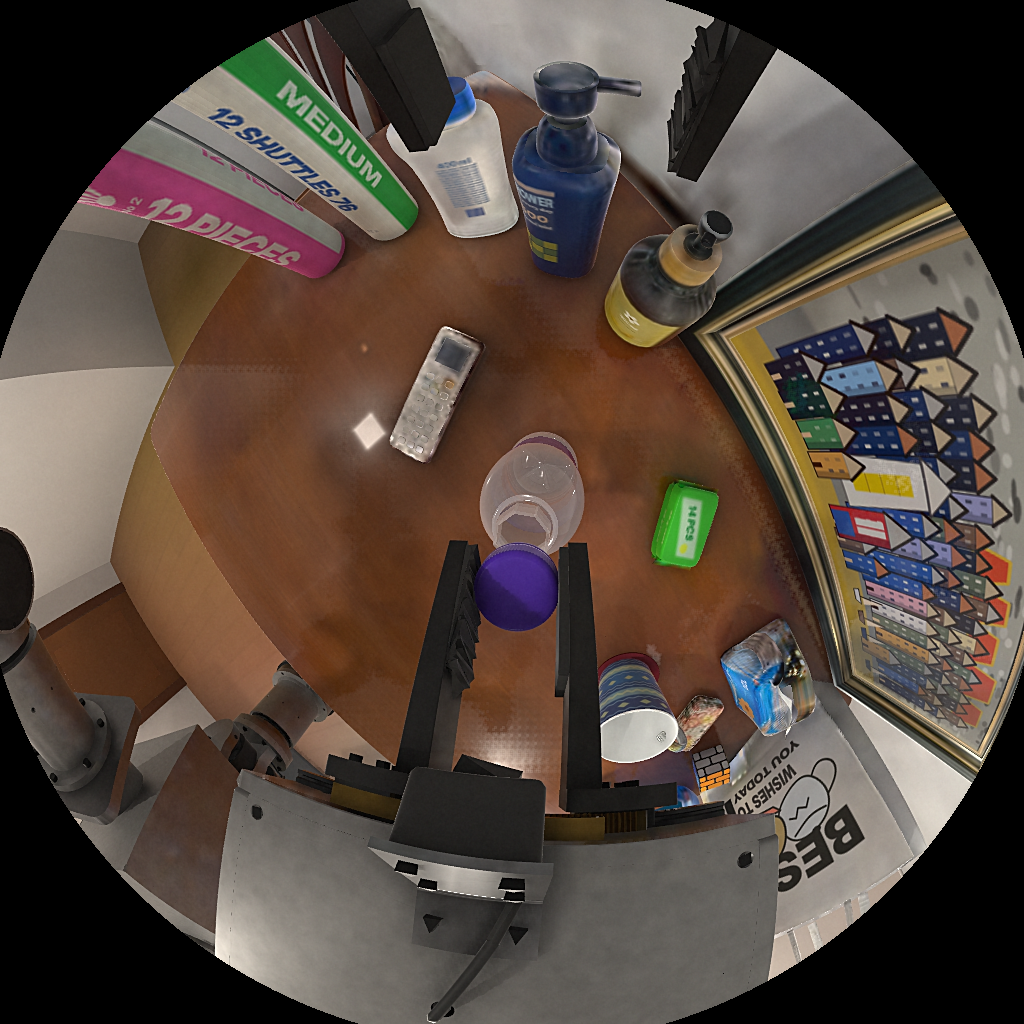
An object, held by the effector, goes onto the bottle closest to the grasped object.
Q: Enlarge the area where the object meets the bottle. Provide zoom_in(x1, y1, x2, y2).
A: zoom_in(410, 490, 610, 690)
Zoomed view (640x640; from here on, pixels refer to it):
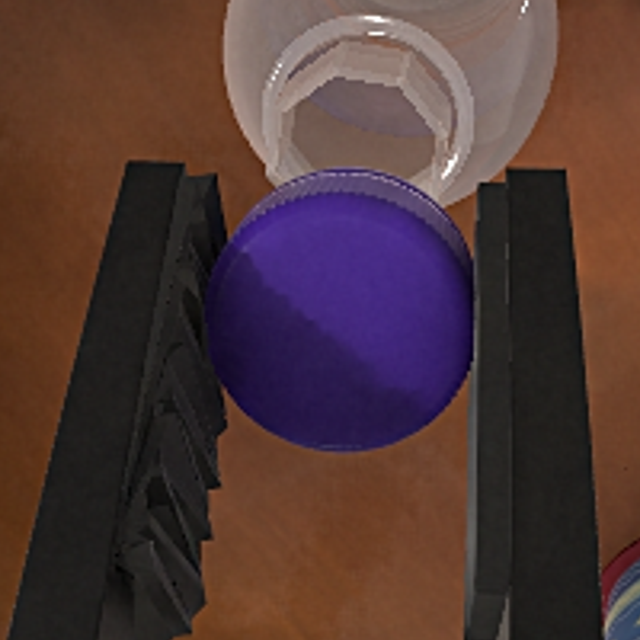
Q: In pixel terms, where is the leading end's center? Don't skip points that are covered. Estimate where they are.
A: (349, 287)
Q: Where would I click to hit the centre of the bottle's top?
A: (355, 156)
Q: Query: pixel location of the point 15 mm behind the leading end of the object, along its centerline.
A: (339, 327)
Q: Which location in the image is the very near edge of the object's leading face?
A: (382, 169)
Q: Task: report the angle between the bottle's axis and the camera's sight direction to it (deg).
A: 20.7°
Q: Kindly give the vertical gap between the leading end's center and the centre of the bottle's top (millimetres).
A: 18.0 mm
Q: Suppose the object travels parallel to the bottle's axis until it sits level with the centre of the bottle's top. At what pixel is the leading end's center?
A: (364, 228)
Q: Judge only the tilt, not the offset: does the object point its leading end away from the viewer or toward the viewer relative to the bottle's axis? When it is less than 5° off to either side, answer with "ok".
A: away
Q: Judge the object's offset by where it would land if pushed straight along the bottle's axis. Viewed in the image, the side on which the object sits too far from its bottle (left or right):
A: Right
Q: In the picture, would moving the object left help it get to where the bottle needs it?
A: Yes
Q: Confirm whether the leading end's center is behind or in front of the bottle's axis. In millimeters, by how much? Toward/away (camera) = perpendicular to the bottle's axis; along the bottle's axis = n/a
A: behind, 9.7 mm
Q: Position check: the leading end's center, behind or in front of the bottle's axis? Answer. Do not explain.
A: behind
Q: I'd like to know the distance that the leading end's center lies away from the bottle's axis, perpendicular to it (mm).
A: 10.3 mm
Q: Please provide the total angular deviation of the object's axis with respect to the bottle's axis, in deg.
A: 10.0°
